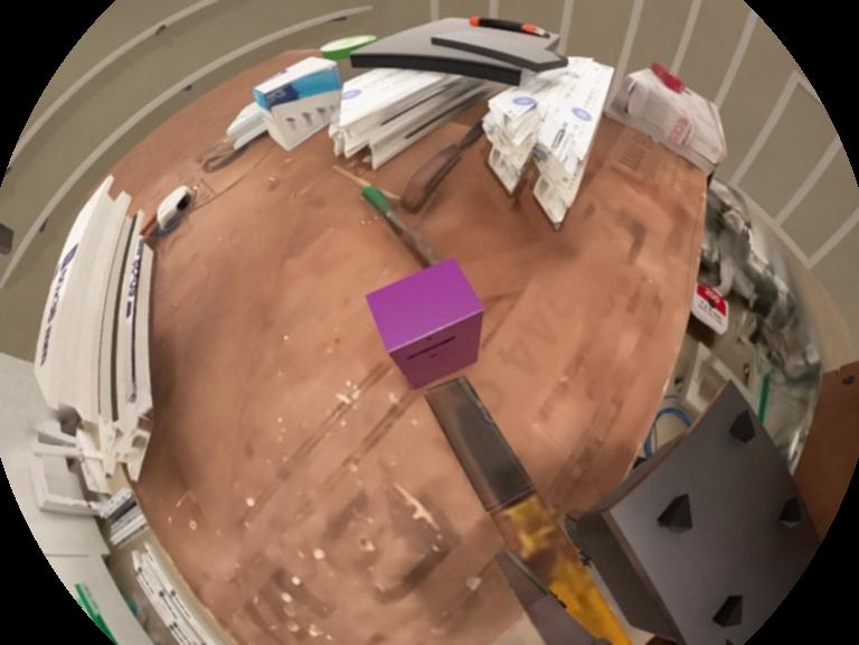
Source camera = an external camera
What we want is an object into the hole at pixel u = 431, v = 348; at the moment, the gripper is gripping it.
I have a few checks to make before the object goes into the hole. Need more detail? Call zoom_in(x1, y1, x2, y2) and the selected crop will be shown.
zoom_in(350, 330, 570, 550)
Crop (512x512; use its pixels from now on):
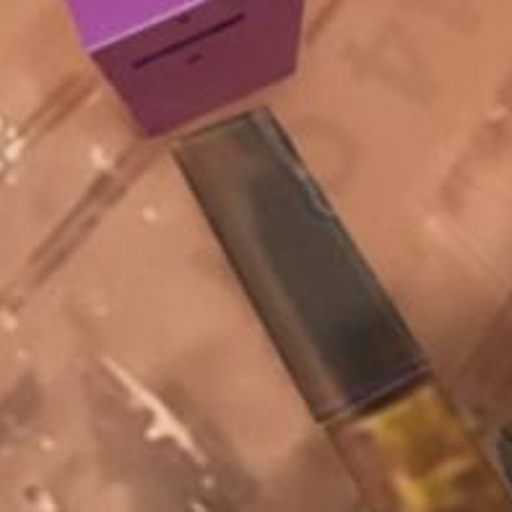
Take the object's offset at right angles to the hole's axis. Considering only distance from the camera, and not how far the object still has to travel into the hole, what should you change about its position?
Move it closer to the camera
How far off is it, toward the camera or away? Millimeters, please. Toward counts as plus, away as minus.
-8 mm
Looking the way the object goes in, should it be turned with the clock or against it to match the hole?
Against it
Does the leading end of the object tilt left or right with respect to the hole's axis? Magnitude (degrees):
4° left
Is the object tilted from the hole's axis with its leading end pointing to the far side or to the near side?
far side
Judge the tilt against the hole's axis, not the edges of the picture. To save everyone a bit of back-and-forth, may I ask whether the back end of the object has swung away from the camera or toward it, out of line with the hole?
Toward
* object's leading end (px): (217, 123)
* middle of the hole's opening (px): (188, 41)
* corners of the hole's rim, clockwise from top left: (130, 63), (244, 12), (245, 19), (133, 69)
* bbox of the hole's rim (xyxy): [130, 12, 245, 69]
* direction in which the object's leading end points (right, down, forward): [-0.41, -0.65, 0.64]
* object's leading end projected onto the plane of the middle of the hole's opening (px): (186, 57)
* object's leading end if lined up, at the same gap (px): (221, 111)
